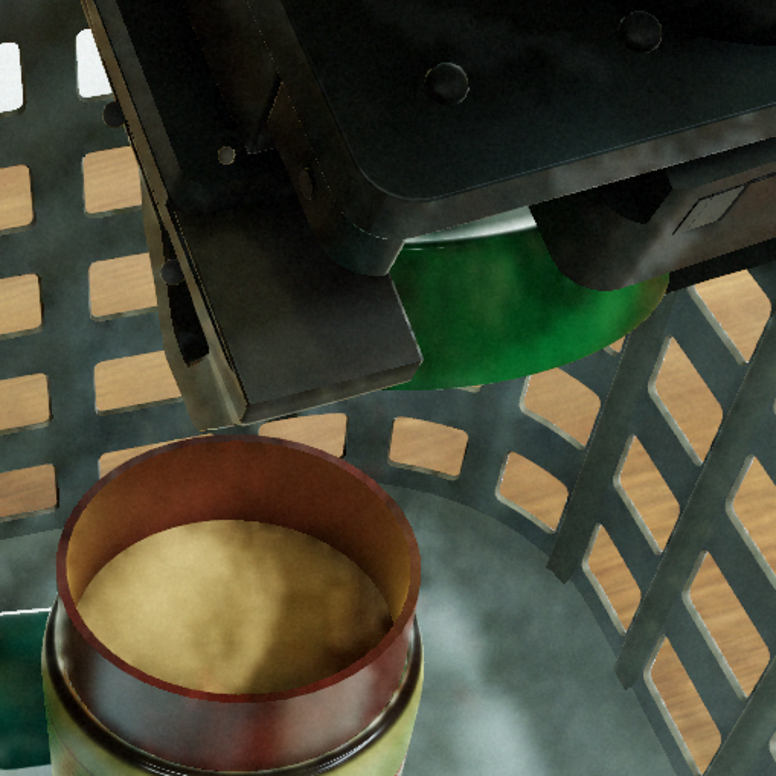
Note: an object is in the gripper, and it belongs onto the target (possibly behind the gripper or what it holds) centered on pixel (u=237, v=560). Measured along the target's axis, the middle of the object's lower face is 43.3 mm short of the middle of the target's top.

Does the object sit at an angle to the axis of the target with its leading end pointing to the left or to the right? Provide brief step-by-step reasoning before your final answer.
Leading end at [427, 279]
10 mm back along its center line: [428, 212]
If it were straight, that would be at [437, 220]
The difference has a component of 9.6 px to the left
At about 7.21 px/mm, that's 9.6 / 7.21 = 1.3 mm
Its top leans asin(1.3 / 10) = 7° that way, so its leading end points to the right
So: Right

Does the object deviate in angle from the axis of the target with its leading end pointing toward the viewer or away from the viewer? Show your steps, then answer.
If it were straight, the object would be seen about 52° from end-on
It's seen about 65° from end-on
Its top leans 65 - 52 = 13° away from the viewer, so its leading end points toward the viewer
So: Toward

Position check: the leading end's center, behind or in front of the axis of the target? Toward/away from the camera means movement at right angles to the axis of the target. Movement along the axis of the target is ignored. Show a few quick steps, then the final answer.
Leading end at [427, 279], target at [237, 560]
Gap along the axis ≈ 43.3 mm
Pushed straight on, it lands at [392, 494]
Its miss has a component of 79.8 px away from the viewer
Scale that way ≈ 4.42 px/mm
Offset = 79.8 / 4.42 = 18.1 mm
So: Behind
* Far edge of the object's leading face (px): [437, 186]
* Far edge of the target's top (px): [256, 433]
